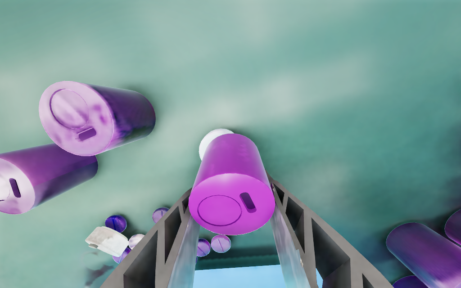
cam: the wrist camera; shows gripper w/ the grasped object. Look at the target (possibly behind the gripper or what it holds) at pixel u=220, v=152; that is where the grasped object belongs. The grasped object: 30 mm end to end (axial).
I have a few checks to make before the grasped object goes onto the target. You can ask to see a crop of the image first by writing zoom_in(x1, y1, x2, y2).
zoom_in(150, 120, 270, 240)
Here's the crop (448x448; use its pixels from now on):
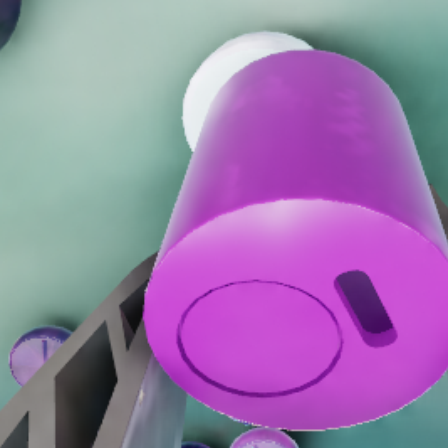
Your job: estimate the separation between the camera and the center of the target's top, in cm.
7.8 cm
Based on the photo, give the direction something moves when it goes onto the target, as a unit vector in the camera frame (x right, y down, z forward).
[0.03, -0.25, 0.97]
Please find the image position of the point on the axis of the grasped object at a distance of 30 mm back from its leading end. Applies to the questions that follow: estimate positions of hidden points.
(304, 329)
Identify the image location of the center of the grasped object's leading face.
(305, 143)
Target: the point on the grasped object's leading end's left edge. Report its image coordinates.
(203, 127)
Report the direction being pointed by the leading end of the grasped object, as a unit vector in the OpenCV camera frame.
[0.01, -0.43, 0.90]
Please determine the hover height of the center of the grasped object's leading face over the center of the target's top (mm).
4.6 mm
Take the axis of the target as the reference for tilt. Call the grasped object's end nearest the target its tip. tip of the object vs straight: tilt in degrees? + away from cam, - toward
-11°
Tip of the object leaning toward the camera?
Yes
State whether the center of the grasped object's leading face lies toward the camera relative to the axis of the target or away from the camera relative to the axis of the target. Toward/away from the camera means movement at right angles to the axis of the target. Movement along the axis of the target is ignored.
Away
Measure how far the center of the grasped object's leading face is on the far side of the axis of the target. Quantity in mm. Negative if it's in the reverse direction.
+0.6
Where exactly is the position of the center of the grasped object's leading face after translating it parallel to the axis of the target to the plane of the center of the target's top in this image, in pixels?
(305, 132)
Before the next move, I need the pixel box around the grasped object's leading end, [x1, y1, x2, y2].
[204, 48, 407, 224]
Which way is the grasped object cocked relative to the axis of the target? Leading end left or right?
Left
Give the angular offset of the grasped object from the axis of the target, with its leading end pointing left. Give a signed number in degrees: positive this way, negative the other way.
+3
